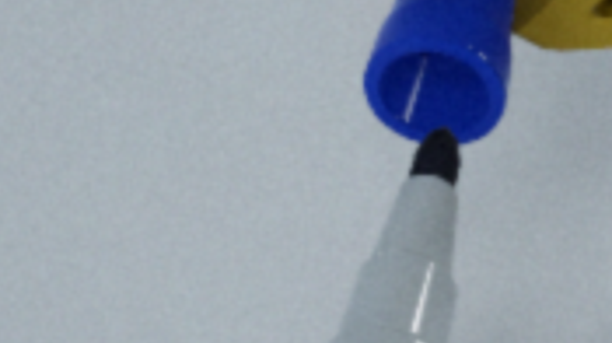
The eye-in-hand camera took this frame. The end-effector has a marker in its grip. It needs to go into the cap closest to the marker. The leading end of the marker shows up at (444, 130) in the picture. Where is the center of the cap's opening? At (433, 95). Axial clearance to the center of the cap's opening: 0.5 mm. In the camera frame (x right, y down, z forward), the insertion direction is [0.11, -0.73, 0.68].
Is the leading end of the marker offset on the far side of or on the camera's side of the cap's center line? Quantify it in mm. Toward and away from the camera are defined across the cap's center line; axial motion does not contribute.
far side, 3.7 mm
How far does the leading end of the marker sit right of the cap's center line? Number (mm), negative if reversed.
1.8
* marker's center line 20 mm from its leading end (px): (406, 286)
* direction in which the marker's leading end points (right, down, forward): [0.12, -0.74, 0.66]
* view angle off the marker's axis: 45.5°
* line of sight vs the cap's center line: 43.4°
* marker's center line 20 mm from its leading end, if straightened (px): (408, 284)
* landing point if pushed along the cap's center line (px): (445, 127)
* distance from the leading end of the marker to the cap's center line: 4.1 mm
